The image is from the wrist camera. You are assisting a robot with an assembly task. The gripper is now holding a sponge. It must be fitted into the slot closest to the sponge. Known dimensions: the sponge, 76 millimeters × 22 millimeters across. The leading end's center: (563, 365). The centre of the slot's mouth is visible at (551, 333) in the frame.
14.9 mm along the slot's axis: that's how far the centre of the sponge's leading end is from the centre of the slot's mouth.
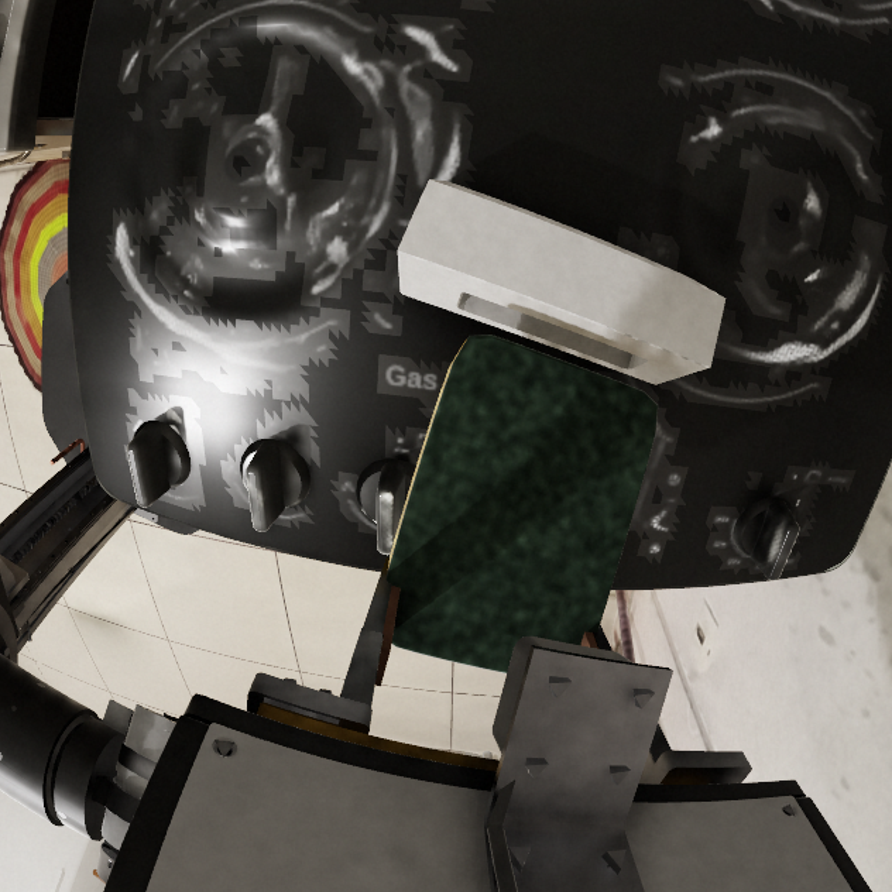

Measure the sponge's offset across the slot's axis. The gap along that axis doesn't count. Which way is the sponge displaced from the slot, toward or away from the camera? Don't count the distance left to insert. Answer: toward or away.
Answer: toward
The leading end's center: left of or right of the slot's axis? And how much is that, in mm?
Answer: right, 8 mm
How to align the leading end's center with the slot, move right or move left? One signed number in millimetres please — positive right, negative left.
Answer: -8
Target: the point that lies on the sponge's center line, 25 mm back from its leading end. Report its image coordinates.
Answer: (542, 432)
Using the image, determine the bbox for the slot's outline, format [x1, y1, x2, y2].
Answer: [456, 291, 650, 370]
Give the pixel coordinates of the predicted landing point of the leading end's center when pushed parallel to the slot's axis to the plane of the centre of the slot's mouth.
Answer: (574, 327)
